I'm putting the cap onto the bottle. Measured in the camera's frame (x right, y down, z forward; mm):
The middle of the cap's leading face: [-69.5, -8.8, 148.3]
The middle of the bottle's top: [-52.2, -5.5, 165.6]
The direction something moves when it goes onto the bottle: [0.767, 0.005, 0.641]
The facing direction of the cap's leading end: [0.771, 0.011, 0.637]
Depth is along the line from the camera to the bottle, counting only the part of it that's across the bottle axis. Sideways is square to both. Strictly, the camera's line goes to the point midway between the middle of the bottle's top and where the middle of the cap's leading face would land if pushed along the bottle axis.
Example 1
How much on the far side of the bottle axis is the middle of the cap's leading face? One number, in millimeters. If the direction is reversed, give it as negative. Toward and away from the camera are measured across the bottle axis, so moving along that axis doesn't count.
-2
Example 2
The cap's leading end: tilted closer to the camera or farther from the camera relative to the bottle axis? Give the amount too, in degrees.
Closer, 0.3 degrees
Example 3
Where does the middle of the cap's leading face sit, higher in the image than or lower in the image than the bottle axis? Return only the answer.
Higher
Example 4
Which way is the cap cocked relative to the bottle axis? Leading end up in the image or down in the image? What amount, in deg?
Down, 0.4 degrees
